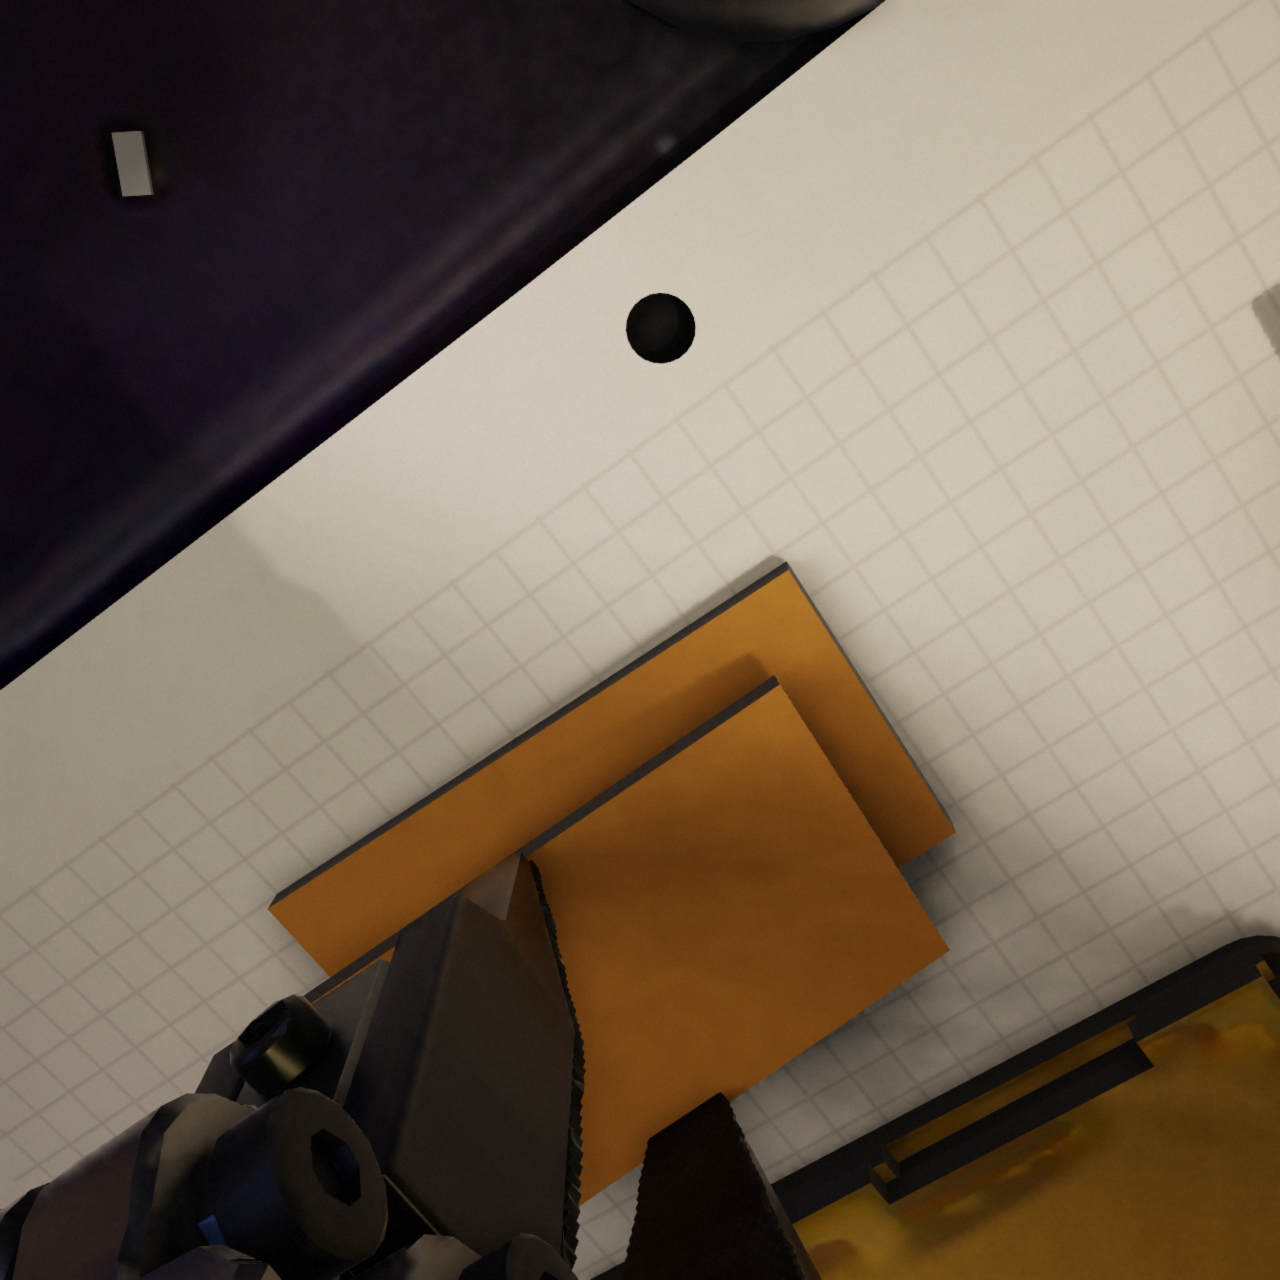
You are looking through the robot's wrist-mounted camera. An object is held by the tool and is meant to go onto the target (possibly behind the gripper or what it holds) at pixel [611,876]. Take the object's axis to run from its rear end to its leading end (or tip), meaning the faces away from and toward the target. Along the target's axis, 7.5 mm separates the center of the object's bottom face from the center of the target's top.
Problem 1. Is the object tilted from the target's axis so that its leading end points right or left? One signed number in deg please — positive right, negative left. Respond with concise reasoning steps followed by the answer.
Leading end at (593, 997)
10 mm back along its center line: (597, 1057)
If it were straight, that would be at (582, 1065)
The difference has a component of 12.7 px right
At about 11.57 px/mm, that's 12.7 / 11.57 = 1.1 mm
Its rear end leans asin(1.1 / 10) = 6° that way, so its leading end points left
Answer: -6
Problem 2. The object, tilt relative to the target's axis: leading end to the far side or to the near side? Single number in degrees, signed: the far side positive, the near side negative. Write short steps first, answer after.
If it were straight, the object would be seen about 35° from end-on
It's seen about 30° from end-on
Its rear end leans 35 - 30 = 5° to the near side, so its leading end points to the far side
Answer: +5
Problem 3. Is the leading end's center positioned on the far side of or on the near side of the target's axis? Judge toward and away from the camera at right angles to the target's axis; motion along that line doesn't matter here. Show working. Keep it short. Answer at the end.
Leading end at (593, 997), target at (611, 876)
Gap along the axis ≈ 7.5 mm
Pushed straight on, it lands at (600, 954)
Its miss has a component of 78.1 px to the far side
Scale that way ≈ 8.92 px/mm
Offset = 78.1 / 8.92 = 8.8 mm
Answer: Far side
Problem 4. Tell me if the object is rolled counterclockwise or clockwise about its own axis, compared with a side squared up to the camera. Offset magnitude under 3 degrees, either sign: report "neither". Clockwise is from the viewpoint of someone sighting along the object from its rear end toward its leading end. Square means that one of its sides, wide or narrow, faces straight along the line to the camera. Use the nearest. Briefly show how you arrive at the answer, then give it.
Across its leading end, its midline runs from (329, 1173) to (870, 814)
Square to the camera, that would run from (257, 1022) to (920, 974)
So it's rolled about 32° counterclockwise
Answer: Counterclockwise
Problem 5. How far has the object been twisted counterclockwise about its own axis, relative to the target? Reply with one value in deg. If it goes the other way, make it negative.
-1
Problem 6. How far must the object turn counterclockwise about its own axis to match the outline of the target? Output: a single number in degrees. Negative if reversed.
+1
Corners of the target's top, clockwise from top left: (265, 907), (786, 568), (976, 842), (464, 1134)
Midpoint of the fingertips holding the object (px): (596, 992)
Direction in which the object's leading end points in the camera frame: [-0.06, -0.25, 0.97]
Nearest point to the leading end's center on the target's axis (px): (605, 917)
